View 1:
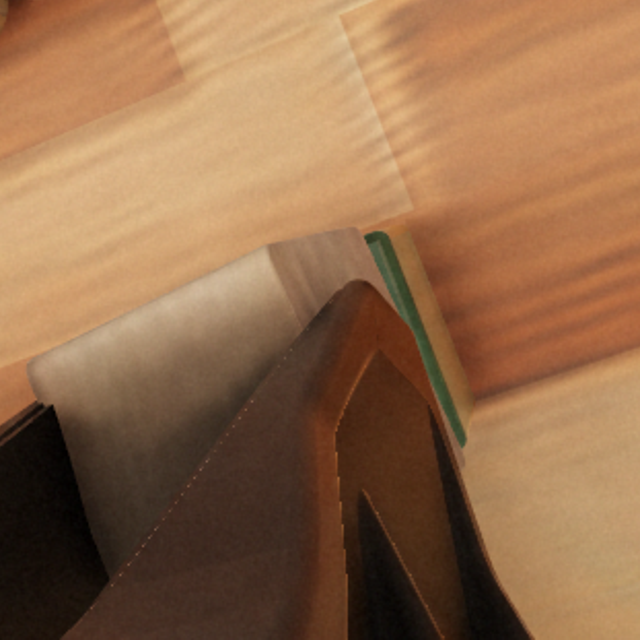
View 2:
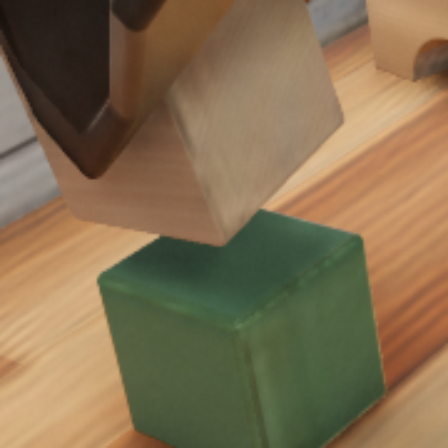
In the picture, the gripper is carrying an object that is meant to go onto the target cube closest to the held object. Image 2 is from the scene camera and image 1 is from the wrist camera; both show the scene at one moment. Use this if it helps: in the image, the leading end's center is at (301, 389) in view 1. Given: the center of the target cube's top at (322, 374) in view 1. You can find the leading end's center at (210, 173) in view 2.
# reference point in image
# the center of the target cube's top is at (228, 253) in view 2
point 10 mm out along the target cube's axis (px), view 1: (308, 387)
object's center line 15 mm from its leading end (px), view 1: (253, 416)
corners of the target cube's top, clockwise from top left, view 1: (182, 302), (384, 226), (470, 450), (262, 517)
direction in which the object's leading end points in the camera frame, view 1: [0.42, -0.04, 0.91]
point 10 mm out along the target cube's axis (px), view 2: (216, 192)
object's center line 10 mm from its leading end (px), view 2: (188, 114)
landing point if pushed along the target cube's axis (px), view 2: (225, 253)
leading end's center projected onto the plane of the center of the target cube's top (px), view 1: (320, 371)
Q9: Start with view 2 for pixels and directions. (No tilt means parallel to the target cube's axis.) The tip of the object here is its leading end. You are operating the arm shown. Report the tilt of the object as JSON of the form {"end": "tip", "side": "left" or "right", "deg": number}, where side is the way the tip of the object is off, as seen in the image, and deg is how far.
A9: {"end": "tip", "side": "right", "deg": 8}
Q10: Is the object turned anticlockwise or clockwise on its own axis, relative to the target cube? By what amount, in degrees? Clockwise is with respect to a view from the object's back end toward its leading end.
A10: anticlockwise, 4°
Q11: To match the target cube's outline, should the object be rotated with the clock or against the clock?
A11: with
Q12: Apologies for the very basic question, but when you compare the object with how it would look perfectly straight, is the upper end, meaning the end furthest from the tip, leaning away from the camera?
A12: No
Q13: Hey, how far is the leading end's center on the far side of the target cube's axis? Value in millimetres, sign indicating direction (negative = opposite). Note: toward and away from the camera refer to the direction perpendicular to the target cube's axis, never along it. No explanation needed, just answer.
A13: 0.3
